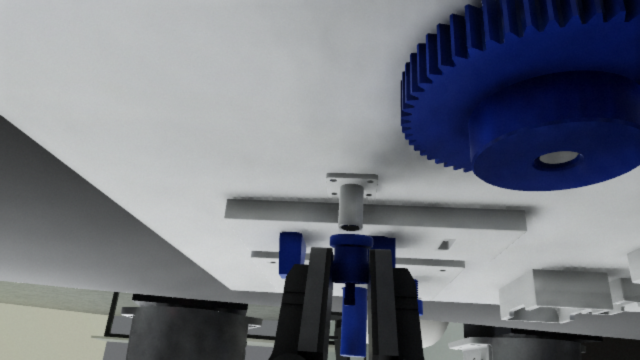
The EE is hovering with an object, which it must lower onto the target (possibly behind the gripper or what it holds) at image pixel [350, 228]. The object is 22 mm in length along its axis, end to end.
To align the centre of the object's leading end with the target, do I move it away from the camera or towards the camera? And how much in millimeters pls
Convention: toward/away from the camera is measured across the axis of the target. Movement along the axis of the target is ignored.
0.0 mm
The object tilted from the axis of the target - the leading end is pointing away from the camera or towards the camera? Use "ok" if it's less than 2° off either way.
Towards
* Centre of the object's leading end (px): (351,236)
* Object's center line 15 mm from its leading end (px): (350,282)
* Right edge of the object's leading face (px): (373,237)
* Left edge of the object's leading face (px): (329,235)
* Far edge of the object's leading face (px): (351,239)
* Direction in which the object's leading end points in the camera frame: [0.04, -0.97, 0.25]
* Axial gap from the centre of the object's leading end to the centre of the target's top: 2.9 mm
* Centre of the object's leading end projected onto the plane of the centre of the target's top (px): (351,228)
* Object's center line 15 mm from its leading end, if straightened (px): (349,281)
